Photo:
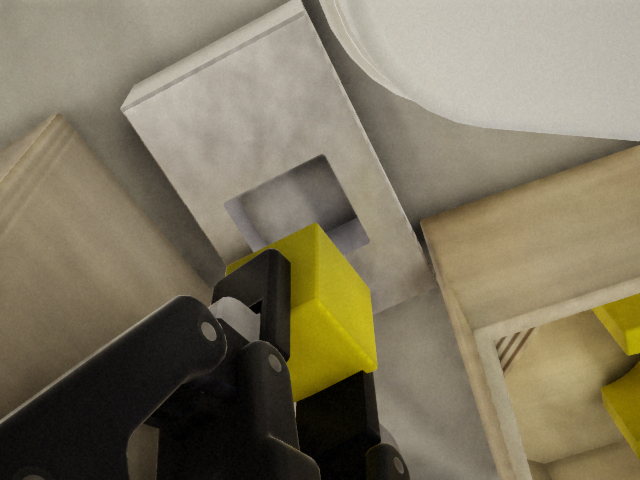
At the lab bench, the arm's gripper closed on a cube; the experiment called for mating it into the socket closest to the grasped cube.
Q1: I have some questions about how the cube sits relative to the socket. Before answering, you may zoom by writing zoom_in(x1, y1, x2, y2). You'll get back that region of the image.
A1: zoom_in(100, 130, 420, 450)
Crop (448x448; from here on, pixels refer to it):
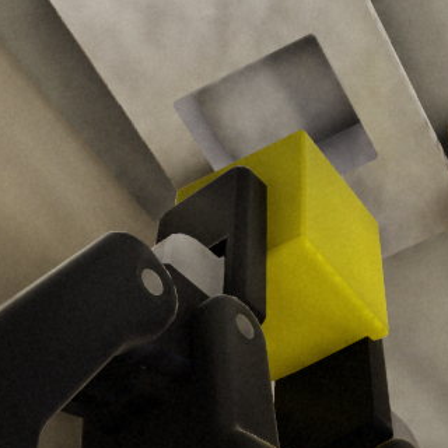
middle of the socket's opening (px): x=277, y=130
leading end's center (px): x=278, y=206
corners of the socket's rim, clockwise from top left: x=170, y=102, x=313, y=31, x=379, y=157, x=246, y=220
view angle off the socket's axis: 27°
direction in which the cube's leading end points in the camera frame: [-0.01, -0.64, 0.77]
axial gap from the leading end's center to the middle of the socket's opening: 7 mm
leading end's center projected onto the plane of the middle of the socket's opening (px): x=277, y=187
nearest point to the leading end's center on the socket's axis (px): x=279, y=147
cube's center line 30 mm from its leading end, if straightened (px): x=288, y=295
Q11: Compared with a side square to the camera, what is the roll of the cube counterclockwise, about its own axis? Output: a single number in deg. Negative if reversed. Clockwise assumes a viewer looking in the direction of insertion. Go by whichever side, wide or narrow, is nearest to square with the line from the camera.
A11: 34
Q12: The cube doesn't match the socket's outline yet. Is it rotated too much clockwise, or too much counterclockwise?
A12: It's rotated too much counterclockwise.
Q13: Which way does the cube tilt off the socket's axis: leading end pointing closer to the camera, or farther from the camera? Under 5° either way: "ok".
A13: closer
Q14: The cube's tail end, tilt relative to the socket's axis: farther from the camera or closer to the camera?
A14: farther
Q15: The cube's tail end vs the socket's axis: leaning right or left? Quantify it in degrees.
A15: left, 5°
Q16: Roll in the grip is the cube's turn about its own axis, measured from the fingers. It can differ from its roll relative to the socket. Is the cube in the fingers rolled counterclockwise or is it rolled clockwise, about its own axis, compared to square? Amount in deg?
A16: clockwise, 6°
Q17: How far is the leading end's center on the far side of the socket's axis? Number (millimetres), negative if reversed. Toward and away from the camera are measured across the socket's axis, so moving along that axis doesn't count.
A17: 13
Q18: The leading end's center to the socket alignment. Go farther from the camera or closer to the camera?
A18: closer
